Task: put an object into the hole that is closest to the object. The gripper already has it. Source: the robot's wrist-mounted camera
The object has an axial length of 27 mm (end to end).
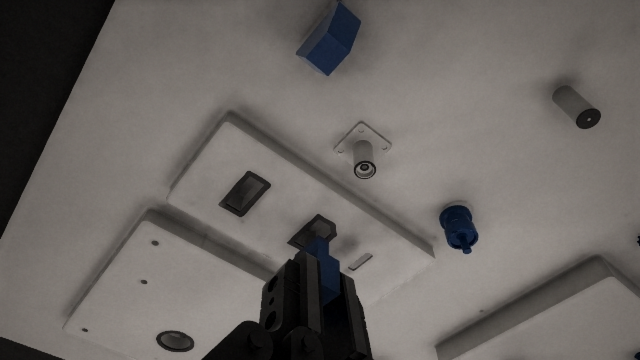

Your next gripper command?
It's lined up and straight, so push it straight in.

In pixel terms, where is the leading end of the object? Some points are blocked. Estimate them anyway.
(313, 249)

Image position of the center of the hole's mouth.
(314, 236)

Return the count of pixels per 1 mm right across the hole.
2.2

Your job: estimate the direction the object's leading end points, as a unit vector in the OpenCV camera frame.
[0.02, -0.62, 0.79]

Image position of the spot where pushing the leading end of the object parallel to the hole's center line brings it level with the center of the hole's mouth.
(313, 236)

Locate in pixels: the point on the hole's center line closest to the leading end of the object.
(313, 249)

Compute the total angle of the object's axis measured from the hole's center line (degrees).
2 deg
